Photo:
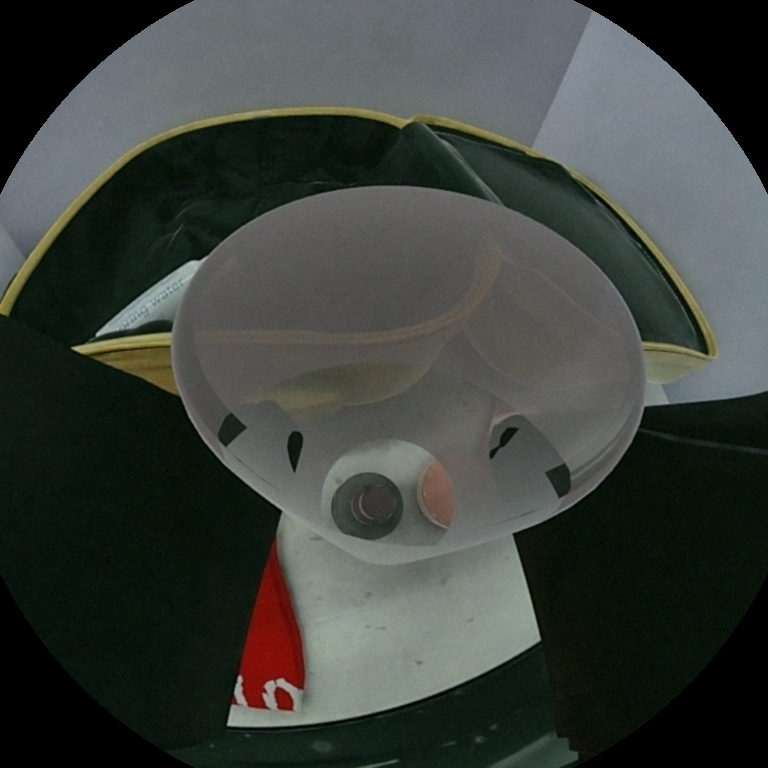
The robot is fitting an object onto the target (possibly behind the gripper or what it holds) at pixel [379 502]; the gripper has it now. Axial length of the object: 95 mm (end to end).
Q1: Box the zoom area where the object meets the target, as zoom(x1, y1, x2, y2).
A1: zoom(300, 400, 500, 600)
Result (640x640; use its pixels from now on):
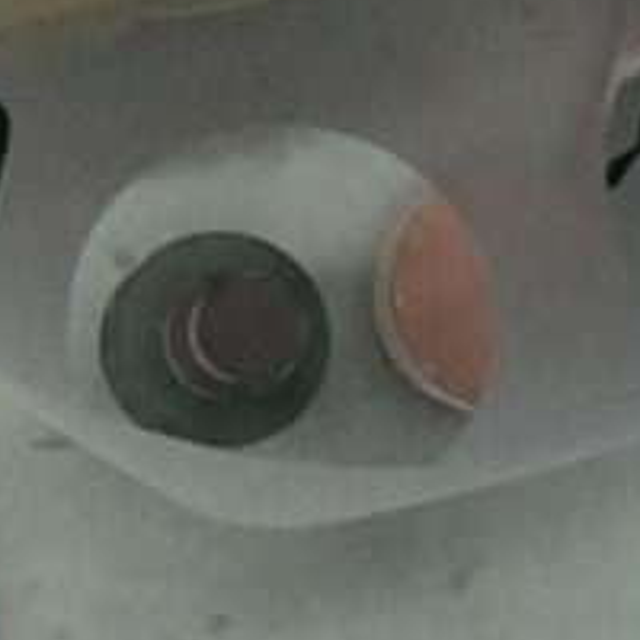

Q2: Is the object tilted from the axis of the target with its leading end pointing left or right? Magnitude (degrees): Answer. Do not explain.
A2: right, 7°

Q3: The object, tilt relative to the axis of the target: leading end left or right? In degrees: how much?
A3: right, 7°

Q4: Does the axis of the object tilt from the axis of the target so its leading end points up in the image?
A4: no

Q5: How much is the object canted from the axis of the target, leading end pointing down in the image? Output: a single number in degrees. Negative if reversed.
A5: 10
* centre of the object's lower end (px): (282, 316)
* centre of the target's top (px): (252, 326)
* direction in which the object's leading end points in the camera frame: [-0.02, 0.58, 0.81]

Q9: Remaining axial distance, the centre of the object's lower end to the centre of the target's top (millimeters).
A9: Hard to tell from nearly end-on: about 22 to 37 mm. A look from the side would settle it.
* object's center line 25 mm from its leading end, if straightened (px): (327, 297)
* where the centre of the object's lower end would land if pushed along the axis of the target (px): (254, 327)
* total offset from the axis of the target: 0.2 mm
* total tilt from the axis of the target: 12°
